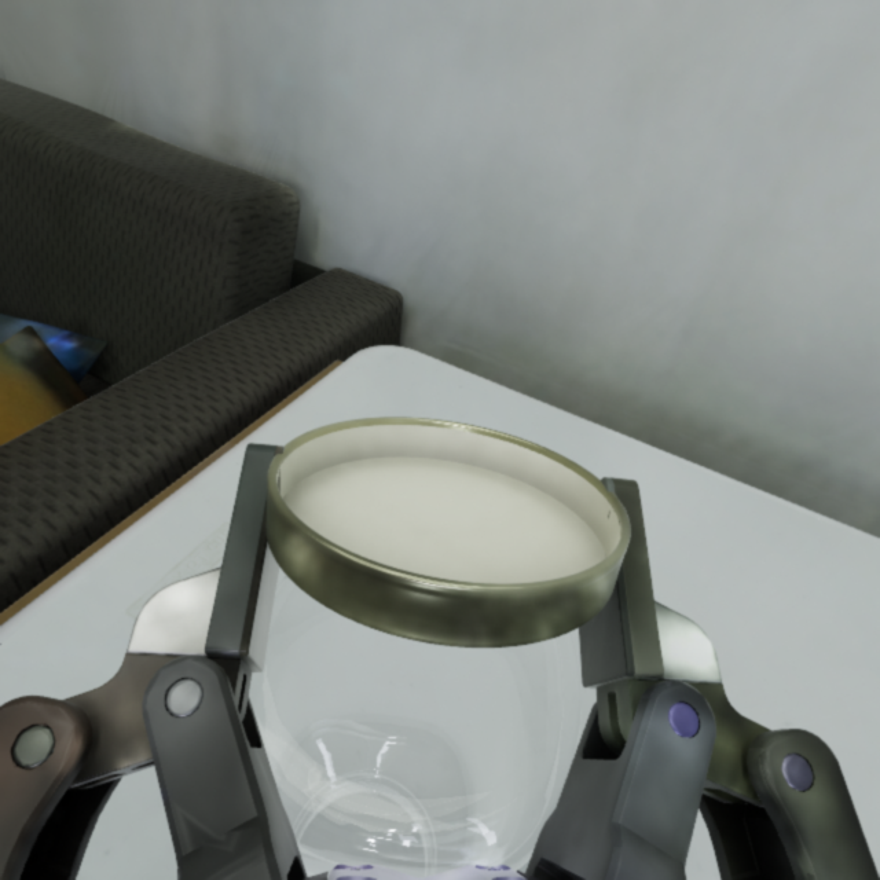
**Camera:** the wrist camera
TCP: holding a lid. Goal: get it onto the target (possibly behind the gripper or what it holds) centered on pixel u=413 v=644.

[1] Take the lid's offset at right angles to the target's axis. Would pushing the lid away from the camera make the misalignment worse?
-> Yes

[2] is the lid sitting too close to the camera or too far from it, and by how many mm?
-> too far from the camera, 3.7 mm

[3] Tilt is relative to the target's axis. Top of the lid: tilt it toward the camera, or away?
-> Toward

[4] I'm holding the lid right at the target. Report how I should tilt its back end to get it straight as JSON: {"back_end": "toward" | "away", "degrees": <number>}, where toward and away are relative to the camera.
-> {"back_end": "toward", "degrees": 17.9}
